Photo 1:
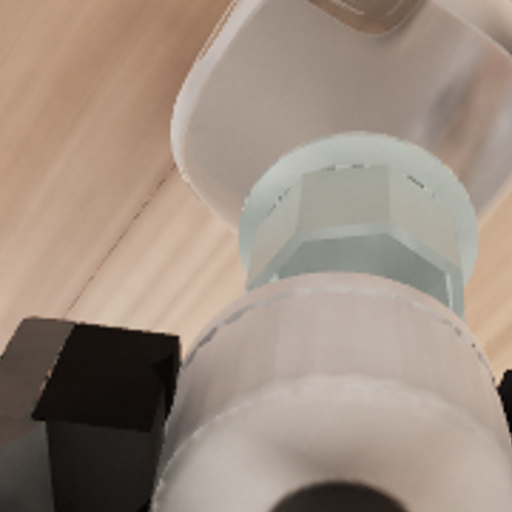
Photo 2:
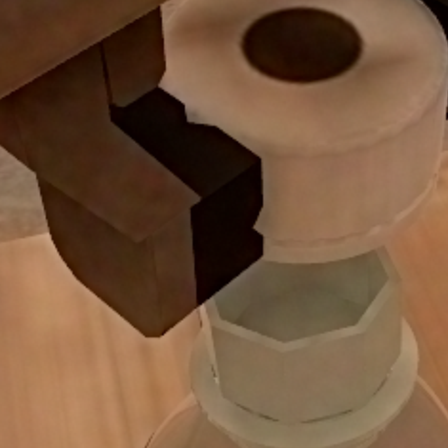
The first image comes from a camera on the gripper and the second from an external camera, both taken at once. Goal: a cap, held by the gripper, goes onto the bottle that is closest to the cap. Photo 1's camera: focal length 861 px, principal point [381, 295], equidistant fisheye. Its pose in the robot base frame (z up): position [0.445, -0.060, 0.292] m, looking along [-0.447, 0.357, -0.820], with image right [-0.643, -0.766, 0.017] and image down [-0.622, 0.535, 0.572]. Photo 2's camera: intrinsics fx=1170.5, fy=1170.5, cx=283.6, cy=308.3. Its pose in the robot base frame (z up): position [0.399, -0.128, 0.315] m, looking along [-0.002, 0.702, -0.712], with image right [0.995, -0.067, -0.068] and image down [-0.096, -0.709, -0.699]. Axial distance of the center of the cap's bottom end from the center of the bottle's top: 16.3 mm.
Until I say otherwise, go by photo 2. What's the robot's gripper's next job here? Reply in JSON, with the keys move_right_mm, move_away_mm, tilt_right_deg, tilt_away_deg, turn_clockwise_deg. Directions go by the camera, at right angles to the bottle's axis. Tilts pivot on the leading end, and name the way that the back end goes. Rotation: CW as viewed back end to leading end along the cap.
{"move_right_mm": -1.8, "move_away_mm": -1.2, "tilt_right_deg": -3, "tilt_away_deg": 5, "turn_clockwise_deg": 0}
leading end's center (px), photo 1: [335, 412]
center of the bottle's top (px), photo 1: [357, 319]
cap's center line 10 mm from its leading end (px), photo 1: [336, 479]
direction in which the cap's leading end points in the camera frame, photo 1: [-0.05, -0.49, 0.87]
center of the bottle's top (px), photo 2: [295, 274]
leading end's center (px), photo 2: [302, 165]
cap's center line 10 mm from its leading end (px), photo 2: [302, 98]
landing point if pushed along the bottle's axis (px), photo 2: [309, 266]
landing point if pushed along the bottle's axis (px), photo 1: [339, 314]
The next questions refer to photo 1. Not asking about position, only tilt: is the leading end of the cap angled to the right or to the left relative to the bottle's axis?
left
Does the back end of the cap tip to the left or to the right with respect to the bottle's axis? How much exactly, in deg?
1.8° right
